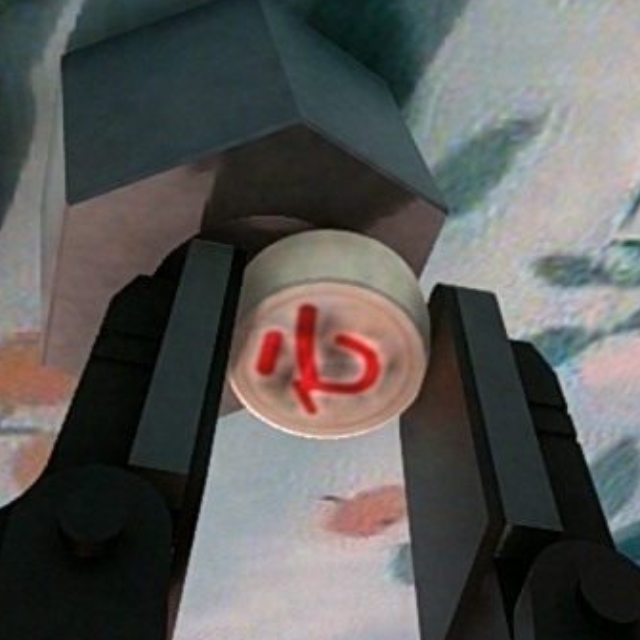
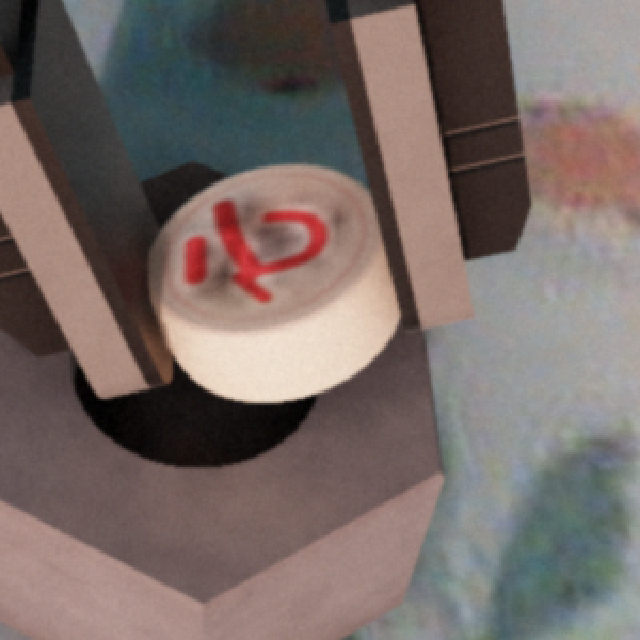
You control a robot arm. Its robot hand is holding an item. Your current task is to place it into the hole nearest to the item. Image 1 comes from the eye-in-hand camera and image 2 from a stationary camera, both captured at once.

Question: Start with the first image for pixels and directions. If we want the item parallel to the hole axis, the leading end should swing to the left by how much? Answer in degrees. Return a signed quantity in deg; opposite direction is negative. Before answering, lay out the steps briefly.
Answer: Leading end at (327, 308)
10 mm back along its center line: (327, 362)
If it were straight, that would be at (348, 373)
The difference has a component of 17.7 px to the left
At about 8.48 px/mm, that's 17.7 / 8.48 = 2.1 mm
Its tail end leans asin(2.1 / 10) = 12° that way, so its leading end points to the right
=> +12

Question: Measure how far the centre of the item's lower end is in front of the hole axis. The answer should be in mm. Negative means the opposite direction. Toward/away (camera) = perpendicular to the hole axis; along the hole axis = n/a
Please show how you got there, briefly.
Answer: The first image: leading end at (327, 308), hole at (248, 290)
The second image: leading end at (287, 313), hole at (197, 358)
Let g be the gap along the axis, d the offset away from the first image's camera, and s the offset to the right in the first image
s ≈ 9.1 mm
In the first image it looks 4.7 mm out along the axis: 0.76 g + 0.65 d - 0.03 s = 4.7
In the second image it looks 4.9 mm out along the axis: 0.57 g - 0.73 d + 0.38 s = 4.9
Solving: g = 4.9 mm, d = 1.9 mm
=> -1.9

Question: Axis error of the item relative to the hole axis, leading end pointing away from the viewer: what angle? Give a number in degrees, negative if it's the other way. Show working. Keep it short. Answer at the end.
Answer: If it were straight, the item would be seen about 52° from end-on
It's seen about 38° from end-on
Its tail end leans 52 - 38 = 14° toward the viewer, so its leading end points away from the viewer
=> +14
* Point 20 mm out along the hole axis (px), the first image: (279, 424)
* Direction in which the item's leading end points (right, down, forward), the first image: [0.00, -0.40, 0.92]
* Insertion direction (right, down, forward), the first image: [-0.25, -0.57, 0.78]
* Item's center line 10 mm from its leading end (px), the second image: (263, 244)
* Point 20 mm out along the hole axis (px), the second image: (203, 236)
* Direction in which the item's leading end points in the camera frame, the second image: [0.24, 0.67, 0.70]
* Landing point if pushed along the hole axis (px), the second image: (283, 342)
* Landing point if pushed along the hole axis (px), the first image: (318, 279)
